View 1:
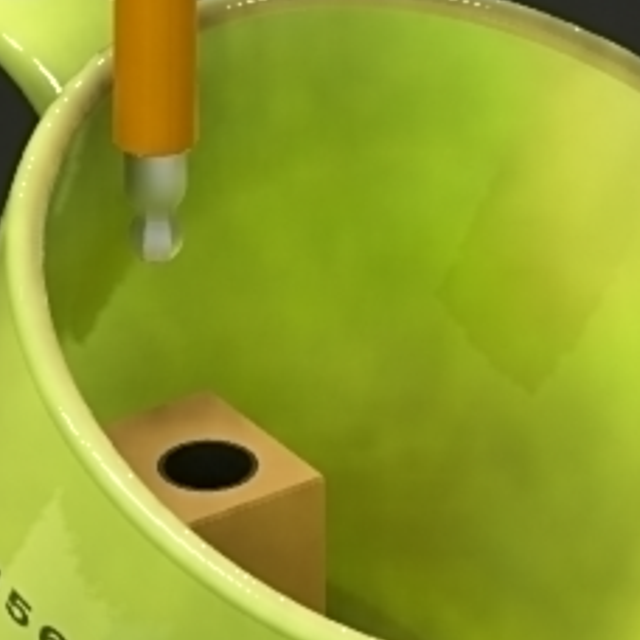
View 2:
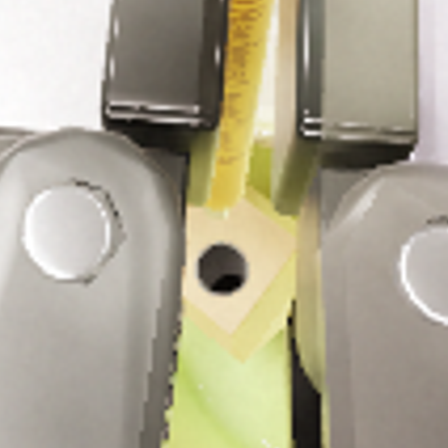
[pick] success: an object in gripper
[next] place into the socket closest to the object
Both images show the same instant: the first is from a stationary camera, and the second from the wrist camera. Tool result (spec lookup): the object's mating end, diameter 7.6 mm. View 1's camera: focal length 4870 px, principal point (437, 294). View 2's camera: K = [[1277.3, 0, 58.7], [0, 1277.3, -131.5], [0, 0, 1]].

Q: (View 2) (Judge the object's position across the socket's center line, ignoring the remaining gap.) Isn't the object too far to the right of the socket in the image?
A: Yes
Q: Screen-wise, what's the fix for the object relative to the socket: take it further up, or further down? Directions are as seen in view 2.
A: Take it further down on the screen.
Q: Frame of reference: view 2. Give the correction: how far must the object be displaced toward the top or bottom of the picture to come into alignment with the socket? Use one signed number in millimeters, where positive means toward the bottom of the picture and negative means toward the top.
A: +5.0 mm
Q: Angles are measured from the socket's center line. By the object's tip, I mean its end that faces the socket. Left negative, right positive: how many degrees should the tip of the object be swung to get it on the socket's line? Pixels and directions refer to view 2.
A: 6°
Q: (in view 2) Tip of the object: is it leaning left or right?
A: Left.
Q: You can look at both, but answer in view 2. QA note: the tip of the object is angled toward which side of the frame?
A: Left
